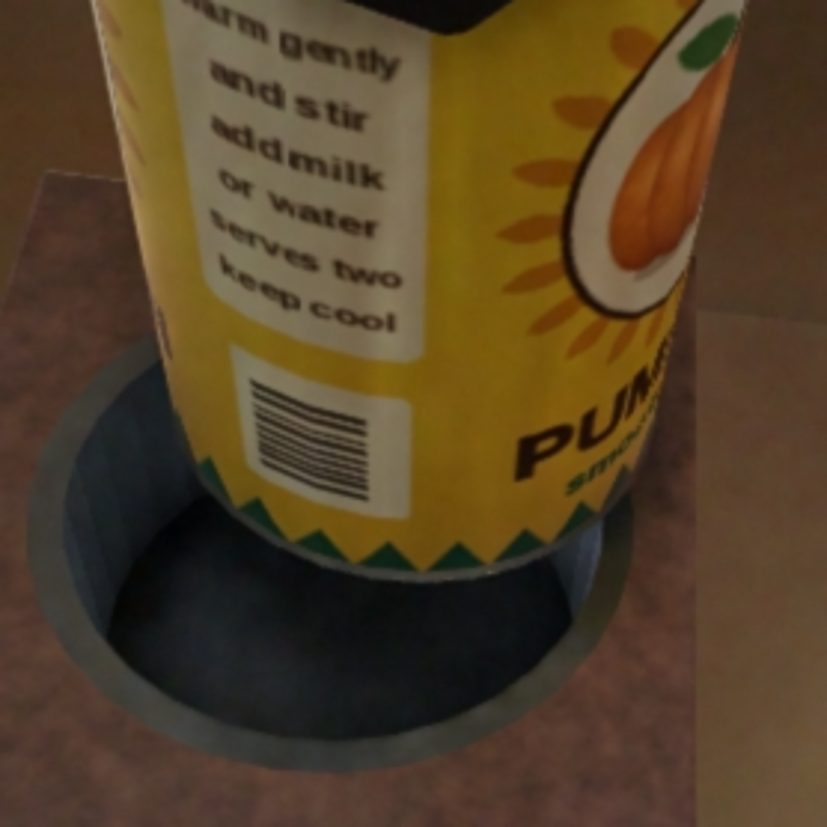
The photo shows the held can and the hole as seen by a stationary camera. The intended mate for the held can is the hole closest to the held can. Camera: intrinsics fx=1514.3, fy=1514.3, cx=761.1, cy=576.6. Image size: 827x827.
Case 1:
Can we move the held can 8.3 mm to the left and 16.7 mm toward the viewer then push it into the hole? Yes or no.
Yes. It's already straight, so go ahead.
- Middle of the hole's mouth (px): x=344, y=506
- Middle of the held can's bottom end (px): x=421, y=382
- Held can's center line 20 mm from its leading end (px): x=423, y=261
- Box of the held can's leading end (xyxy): [168, 209, 655, 584]
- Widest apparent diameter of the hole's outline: 539 px
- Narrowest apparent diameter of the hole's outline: 429 px
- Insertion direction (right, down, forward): [-0.21, 0.53, 0.82]
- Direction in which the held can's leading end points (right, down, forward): [-0.20, 0.52, 0.83]
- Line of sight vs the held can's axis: 38.8 deg
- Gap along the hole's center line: 0.9 mm
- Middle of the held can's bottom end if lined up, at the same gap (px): x=343, y=501
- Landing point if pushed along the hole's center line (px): x=420, y=387
